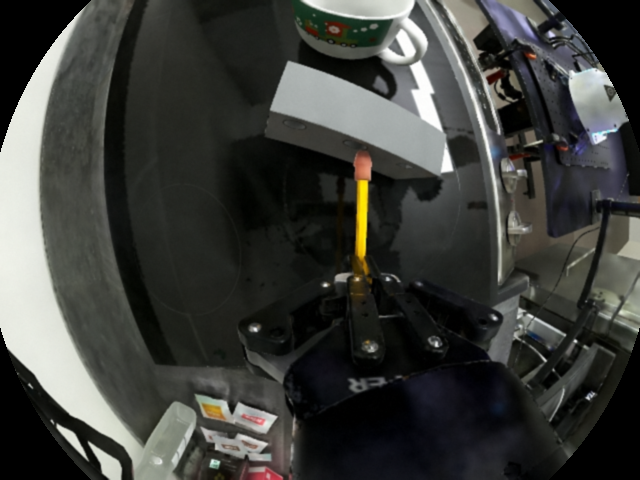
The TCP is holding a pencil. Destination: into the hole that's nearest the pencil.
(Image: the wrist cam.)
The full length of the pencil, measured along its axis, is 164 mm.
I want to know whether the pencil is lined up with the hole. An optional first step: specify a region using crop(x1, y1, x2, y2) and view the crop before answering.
crop(320, 120, 420, 220)
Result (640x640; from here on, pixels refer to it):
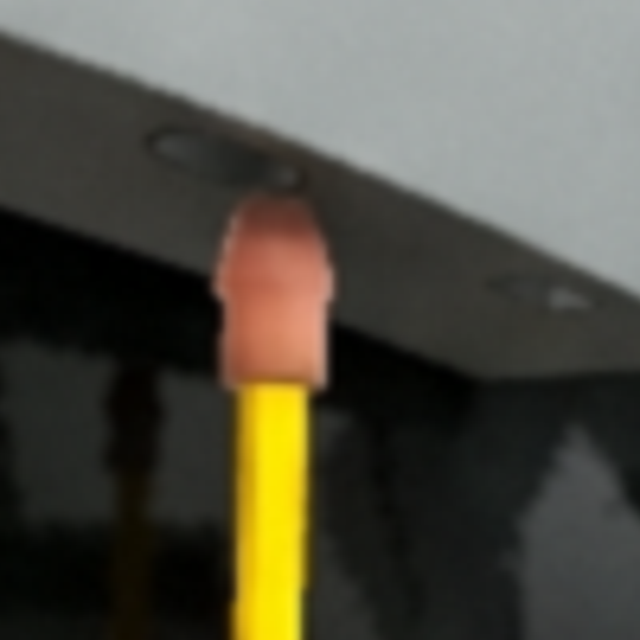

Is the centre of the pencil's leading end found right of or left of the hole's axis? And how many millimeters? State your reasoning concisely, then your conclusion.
Leading end at [274, 200], hole at [226, 161]
Gap along the axis ≈ 2.5 mm
Pushed straight in, it lands at [279, 181]
Its miss has a component of 55.4 px right
Scale that way ≈ 8.67 px/mm
Offset = 55.4 / 8.67 = 6.4 mm
Answer: Right, 6.4 mm

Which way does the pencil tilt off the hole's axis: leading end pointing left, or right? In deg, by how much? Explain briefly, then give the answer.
Leading end at [274, 200]
30 mm back along its center line: [272, 453]
If it were straight, that would be at [216, 444]
The difference has a component of 56.6 px right
At about 8.77 px/mm, that's 56.6 / 8.77 = 6.5 mm
Its back end leans asin(6.5 / 30) = 13° that way, so its leading end points left
Answer: Left, 13 degrees
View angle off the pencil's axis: 75 degrees
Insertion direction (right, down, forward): [0.24, -0.96, -0.12]
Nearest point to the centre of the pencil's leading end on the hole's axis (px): [222, 181]
